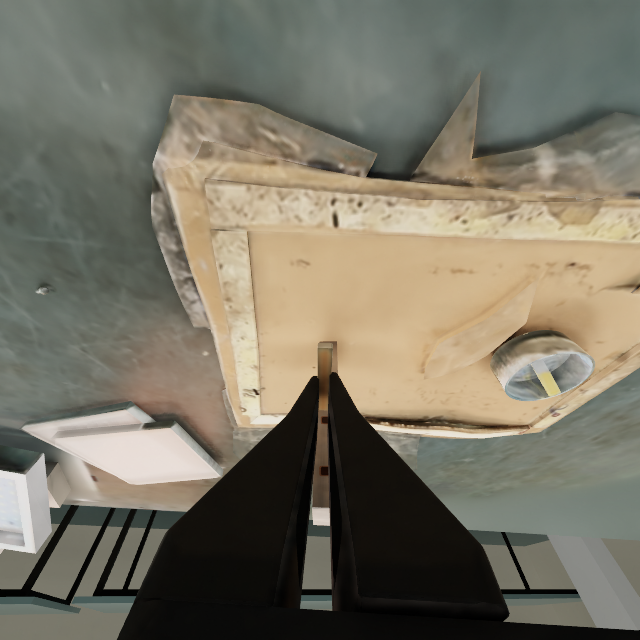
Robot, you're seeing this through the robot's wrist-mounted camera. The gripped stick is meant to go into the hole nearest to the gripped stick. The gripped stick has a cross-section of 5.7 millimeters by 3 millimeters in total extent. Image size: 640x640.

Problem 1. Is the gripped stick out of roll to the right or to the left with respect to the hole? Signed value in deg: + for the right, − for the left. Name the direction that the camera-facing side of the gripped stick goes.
0

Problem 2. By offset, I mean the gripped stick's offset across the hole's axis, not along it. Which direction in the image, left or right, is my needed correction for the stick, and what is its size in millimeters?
Right, 2.5 mm

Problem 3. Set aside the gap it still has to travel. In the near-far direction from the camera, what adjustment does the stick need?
Move it farther from the camera.

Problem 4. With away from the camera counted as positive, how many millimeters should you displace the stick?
4.7 mm

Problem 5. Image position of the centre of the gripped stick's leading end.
(323, 407)

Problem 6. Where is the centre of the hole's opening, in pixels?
(327, 420)

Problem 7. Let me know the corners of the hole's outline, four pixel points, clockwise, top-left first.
(322, 416), (333, 417), (333, 423), (321, 423)

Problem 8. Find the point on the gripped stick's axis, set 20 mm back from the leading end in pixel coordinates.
(324, 383)

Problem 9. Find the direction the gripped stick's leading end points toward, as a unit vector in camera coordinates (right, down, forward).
[-0.01, 0.75, 0.66]

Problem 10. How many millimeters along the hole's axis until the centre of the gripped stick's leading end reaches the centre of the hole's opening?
19.6 mm

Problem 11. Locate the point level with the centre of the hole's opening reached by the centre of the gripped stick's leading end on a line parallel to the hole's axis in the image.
(323, 428)

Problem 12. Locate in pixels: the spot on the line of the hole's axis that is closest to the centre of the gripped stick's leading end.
(328, 399)
